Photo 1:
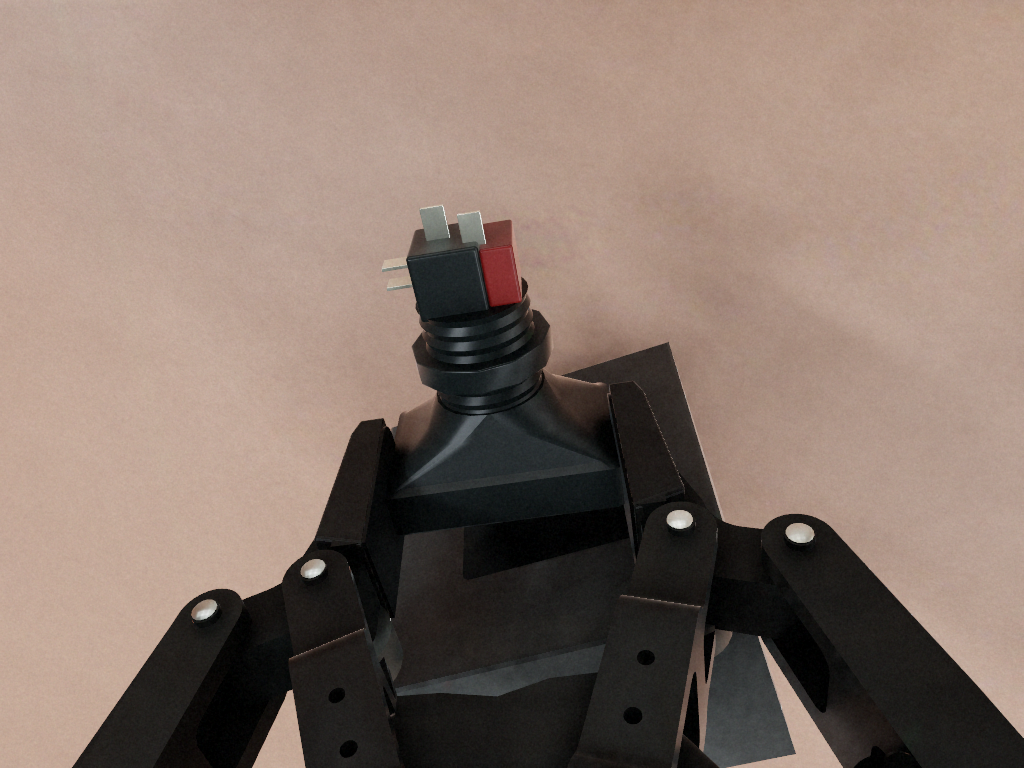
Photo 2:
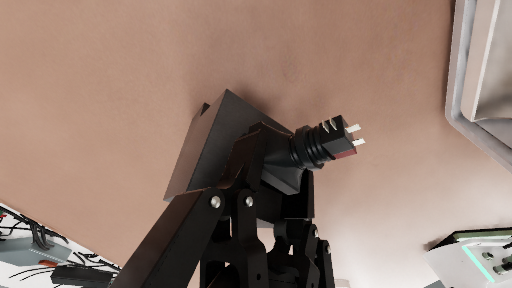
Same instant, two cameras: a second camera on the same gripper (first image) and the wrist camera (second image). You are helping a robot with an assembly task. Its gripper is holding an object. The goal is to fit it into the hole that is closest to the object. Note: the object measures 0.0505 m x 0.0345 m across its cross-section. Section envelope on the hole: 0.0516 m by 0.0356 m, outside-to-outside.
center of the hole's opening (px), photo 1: [560, 497]
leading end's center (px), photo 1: [509, 474]
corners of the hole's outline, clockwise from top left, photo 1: [465, 474], [650, 420], [676, 525], [462, 581]
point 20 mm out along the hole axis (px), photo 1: [533, 442]
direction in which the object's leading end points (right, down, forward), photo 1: [0.17, 0.85, 0.50]
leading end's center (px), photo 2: [268, 161]
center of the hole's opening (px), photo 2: [263, 163]
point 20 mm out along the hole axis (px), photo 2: [279, 158]
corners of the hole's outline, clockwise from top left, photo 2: [243, 131], [288, 157], [282, 195], [231, 171]
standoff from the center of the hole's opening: 17.6 mm
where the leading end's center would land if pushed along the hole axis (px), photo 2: [255, 166]
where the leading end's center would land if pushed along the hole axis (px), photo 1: [535, 522]
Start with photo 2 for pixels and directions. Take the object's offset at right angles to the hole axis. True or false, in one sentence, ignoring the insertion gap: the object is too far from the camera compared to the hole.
False, it is not too far from the camera.
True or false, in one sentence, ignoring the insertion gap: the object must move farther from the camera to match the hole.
True, it must move farther from the camera.
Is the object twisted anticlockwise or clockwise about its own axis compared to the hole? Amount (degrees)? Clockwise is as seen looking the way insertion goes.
anticlockwise, 1°
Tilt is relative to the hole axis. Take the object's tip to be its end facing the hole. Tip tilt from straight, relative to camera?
14° toward the camera.
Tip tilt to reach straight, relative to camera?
14° away from the camera.
